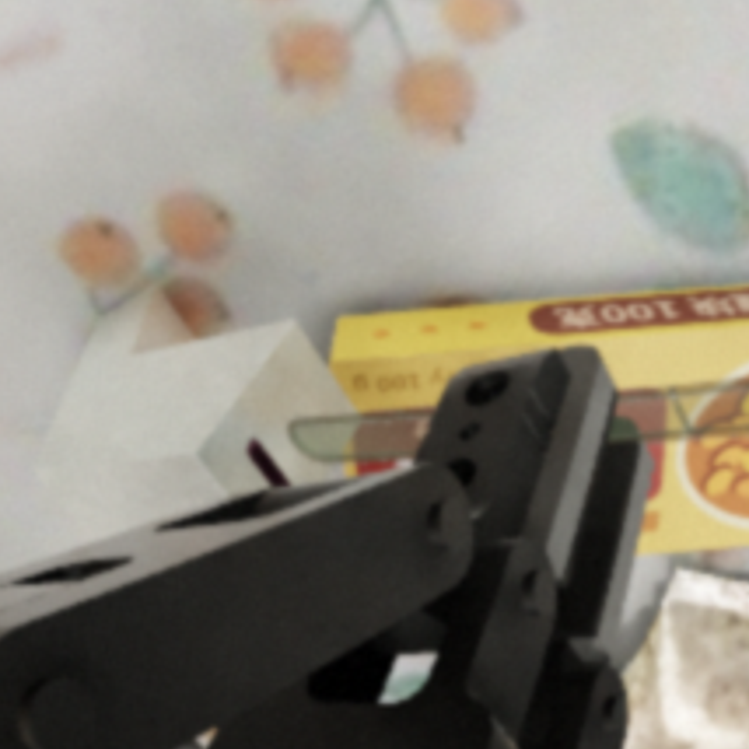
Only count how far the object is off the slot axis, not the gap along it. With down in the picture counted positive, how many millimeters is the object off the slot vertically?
-4.8 mm
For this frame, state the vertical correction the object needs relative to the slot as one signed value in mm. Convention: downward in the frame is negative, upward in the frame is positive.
-4.8 mm
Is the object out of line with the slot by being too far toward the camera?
No
